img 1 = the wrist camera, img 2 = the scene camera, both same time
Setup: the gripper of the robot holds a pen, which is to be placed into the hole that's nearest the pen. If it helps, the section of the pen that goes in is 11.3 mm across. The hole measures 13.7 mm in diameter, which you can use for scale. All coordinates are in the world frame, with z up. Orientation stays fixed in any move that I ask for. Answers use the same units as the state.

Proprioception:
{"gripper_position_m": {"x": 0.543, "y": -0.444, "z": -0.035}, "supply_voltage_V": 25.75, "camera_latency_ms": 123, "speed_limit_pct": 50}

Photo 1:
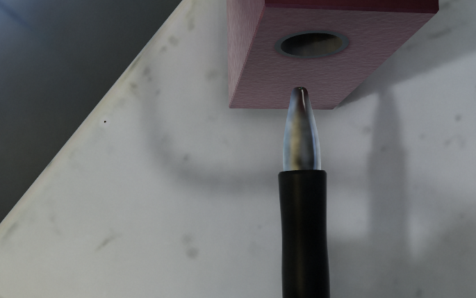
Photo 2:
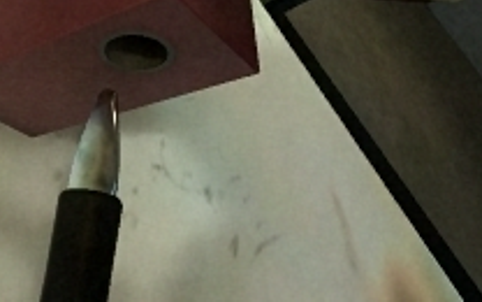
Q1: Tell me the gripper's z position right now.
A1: -0.035

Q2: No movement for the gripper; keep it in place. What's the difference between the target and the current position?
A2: {"x": 0.000, "y": 0.000, "z": 0.000}
